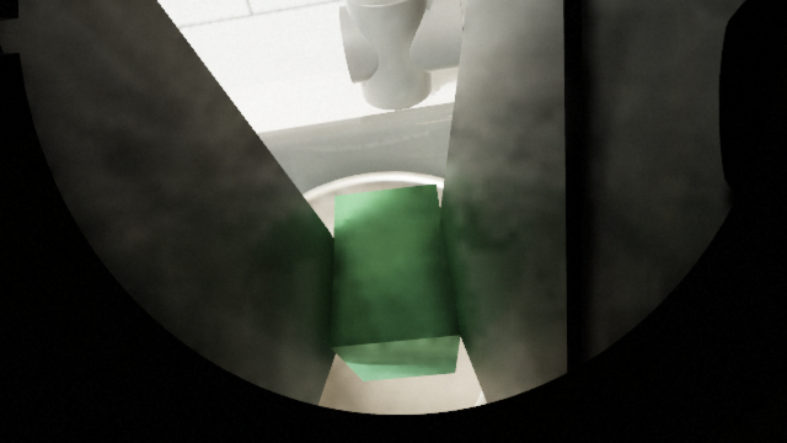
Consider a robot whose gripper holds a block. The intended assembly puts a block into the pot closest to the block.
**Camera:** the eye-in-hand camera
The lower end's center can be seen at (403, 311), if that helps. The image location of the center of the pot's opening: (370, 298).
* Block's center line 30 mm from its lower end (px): (392, 269)
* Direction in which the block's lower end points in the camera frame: [0.11, 0.54, 0.83]
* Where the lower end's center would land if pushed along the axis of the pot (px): (405, 320)
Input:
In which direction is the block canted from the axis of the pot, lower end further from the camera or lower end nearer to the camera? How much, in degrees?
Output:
Further, 4°
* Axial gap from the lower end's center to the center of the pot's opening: 6.8 mm
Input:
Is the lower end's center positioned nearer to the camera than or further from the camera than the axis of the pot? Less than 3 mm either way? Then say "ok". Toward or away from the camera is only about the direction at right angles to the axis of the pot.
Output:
Nearer
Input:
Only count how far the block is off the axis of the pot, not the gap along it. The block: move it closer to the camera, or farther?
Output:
Farther
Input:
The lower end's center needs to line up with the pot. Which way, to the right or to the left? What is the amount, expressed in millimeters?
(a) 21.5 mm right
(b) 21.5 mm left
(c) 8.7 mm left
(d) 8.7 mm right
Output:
c
